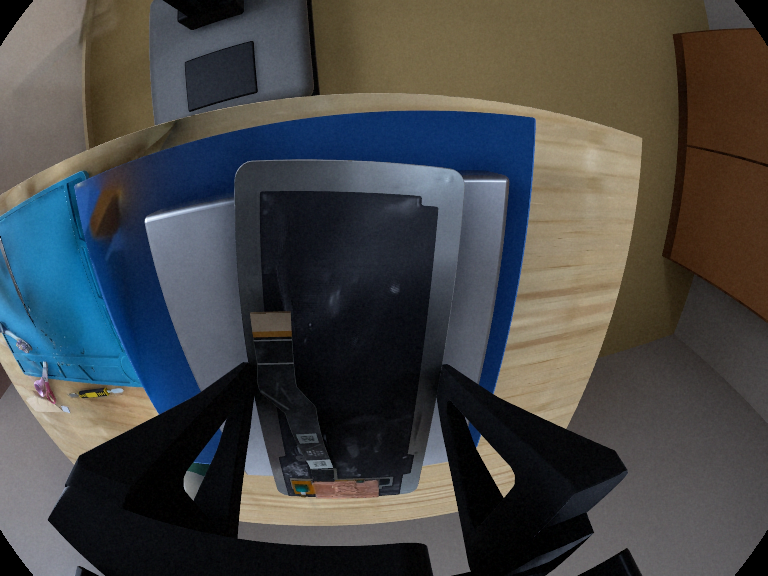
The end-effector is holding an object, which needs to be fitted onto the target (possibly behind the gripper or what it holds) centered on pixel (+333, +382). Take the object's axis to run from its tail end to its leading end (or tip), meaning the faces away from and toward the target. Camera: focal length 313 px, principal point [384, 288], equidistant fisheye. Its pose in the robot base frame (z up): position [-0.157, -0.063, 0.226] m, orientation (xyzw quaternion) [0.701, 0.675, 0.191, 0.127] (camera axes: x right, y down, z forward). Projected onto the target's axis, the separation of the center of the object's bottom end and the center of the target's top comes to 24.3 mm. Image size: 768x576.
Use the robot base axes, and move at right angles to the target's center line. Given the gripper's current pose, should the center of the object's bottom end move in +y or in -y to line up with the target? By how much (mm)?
8.3 mm -y
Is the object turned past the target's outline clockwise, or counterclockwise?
clockwise
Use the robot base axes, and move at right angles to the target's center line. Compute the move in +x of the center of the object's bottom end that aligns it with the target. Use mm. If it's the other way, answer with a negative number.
22.9
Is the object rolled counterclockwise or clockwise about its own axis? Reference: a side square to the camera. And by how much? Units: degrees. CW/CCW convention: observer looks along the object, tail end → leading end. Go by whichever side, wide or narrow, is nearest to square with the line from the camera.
1° clockwise
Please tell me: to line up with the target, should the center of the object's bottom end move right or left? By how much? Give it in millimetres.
5.5 mm left
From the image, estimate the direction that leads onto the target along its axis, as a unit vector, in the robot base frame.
[0.00, 0.00, -1.00]
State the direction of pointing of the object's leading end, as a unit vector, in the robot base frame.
[0.12, -0.03, -0.99]
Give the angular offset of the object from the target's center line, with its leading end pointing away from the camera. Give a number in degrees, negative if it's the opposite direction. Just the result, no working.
7
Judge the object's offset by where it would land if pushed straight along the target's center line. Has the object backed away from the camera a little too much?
No
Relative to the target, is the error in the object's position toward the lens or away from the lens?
Toward the lens
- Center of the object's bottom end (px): [346, 380]
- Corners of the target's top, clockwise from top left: [138, 205], [510, 179], [458, 465], [245, 475]
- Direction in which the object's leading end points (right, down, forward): [-0.12, -0.32, 0.94]
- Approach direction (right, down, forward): [-0.10, -0.44, 0.89]
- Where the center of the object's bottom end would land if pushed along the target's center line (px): [346, 344]
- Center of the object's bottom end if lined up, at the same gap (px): [332, 419]
